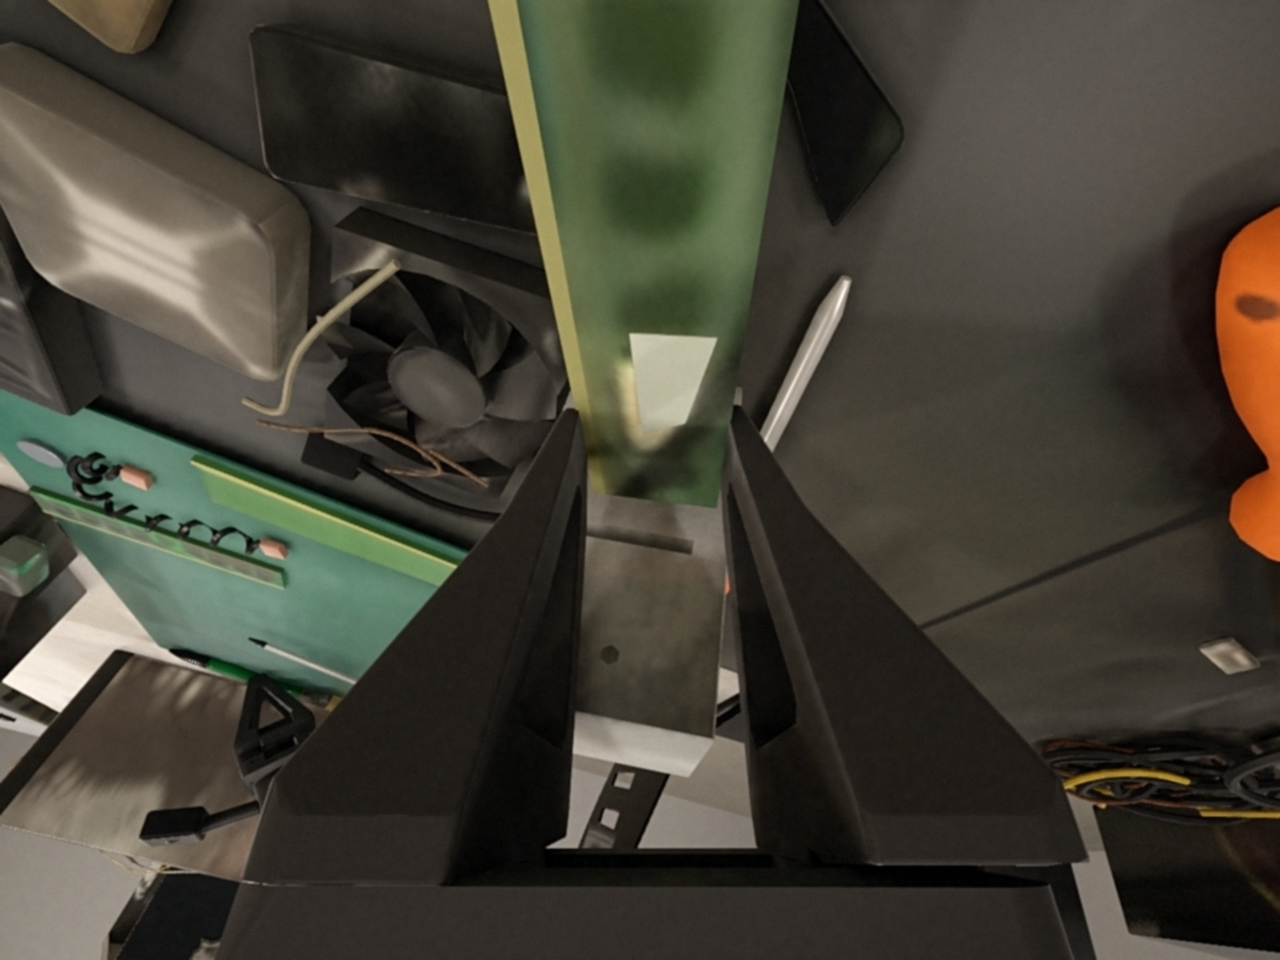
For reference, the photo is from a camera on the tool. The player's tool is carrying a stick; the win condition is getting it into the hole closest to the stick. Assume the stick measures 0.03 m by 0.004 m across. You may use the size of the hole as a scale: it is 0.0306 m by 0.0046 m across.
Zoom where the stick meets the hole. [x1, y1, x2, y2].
[340, 0, 1060, 720]
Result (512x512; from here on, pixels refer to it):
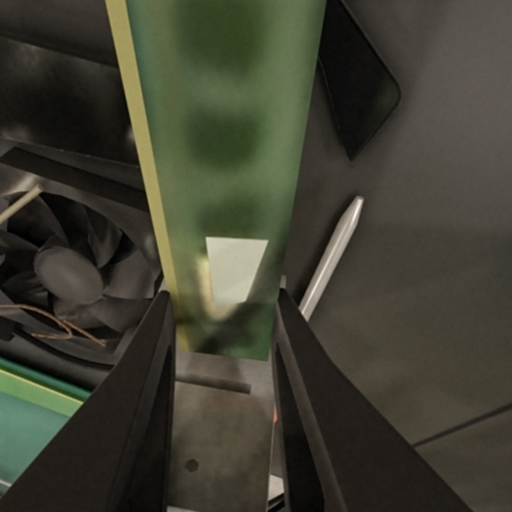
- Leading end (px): [224, 351]
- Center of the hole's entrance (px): [209, 382]
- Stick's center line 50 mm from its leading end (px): [221, 239]
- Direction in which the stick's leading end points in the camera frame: [0.04, 0.54, 0.84]
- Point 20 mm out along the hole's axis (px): [213, 349]
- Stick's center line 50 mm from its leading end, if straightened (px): [243, 226]
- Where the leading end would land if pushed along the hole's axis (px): [220, 375]
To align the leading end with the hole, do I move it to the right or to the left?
Left
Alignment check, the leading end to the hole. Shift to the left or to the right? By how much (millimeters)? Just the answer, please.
Left, 3.7 mm
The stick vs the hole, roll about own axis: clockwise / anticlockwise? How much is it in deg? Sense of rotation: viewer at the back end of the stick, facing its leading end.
0 deg
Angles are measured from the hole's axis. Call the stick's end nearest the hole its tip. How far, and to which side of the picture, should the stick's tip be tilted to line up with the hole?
5° to the left
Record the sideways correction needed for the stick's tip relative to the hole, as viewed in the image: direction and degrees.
Left, 5°
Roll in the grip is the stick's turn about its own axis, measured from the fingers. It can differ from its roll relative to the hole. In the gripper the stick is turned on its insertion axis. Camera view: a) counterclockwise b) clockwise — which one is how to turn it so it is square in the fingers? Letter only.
a
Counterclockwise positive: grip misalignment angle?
-10°
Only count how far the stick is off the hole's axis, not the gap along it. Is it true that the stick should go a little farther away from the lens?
No
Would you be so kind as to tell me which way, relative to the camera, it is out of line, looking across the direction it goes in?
Away from the camera
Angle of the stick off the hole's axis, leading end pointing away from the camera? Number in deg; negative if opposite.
6
